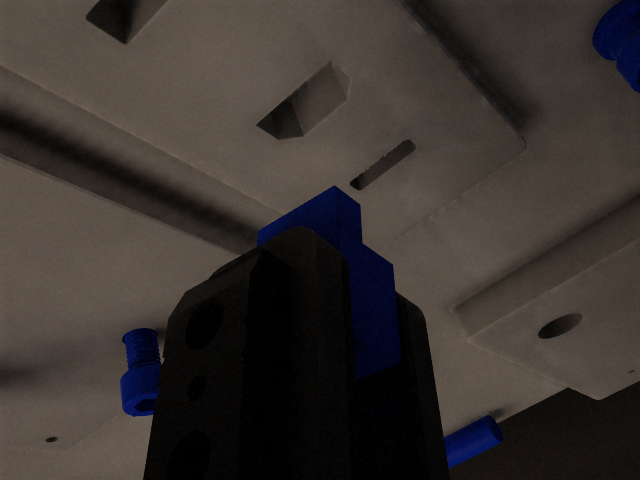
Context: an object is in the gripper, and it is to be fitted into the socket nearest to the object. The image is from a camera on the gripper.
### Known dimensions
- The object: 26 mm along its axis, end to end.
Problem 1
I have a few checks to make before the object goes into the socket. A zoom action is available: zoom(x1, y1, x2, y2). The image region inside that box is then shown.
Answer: zoom(120, 0, 440, 320)
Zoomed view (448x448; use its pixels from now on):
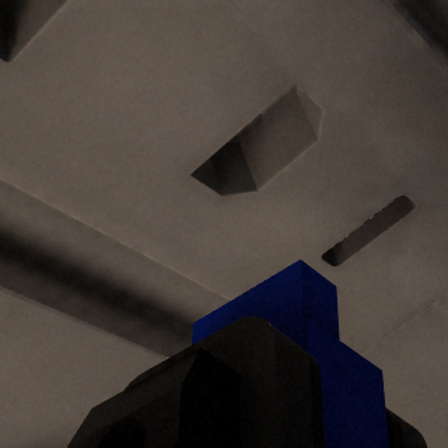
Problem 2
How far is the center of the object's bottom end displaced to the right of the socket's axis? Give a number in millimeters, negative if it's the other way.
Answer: -6.3
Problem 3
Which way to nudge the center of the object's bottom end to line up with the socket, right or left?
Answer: Right
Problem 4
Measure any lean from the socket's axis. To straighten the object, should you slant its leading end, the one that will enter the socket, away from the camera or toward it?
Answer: toward
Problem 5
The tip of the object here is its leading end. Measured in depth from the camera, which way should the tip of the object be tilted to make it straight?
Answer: Toward the camera
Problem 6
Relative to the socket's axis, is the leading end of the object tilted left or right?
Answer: Right
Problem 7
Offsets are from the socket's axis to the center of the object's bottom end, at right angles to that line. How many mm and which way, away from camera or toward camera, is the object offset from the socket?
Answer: 3.7 mm toward the camera.
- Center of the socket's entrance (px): (264, 150)
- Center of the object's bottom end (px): (269, 309)
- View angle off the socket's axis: 44°
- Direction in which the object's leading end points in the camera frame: [0.00, -0.80, 0.60]
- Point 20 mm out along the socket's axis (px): (307, 257)
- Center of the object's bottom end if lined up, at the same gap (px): (327, 308)
